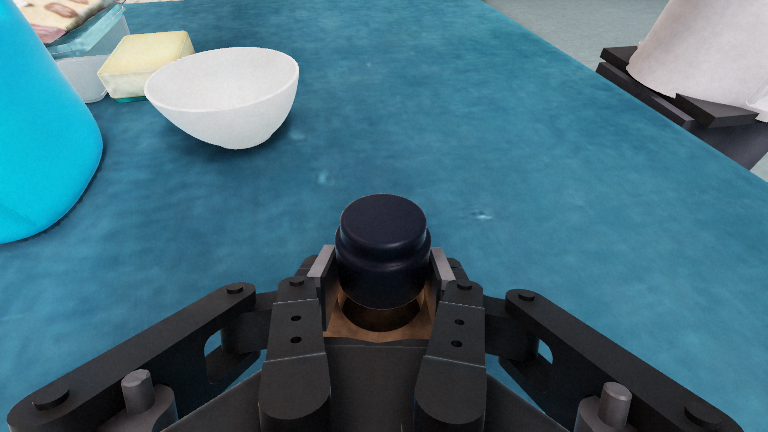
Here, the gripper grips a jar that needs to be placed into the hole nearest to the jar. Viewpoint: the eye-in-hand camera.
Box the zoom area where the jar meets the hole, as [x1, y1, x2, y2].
[310, 180, 510, 380]
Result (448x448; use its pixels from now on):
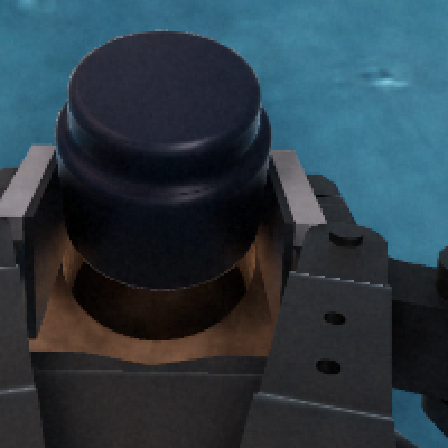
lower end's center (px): (161, 214)
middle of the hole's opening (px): (158, 248)
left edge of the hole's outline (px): (62, 249)
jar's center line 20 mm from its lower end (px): (163, 142)
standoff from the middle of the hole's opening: 0.94 cm
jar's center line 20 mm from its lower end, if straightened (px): (161, 153)
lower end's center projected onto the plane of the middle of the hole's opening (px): (162, 239)
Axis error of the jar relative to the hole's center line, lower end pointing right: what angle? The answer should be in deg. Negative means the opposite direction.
-1.1
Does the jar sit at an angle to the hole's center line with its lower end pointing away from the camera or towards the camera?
towards
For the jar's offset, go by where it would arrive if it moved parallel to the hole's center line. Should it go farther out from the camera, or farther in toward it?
Farther in toward the camera, 2.4 mm.
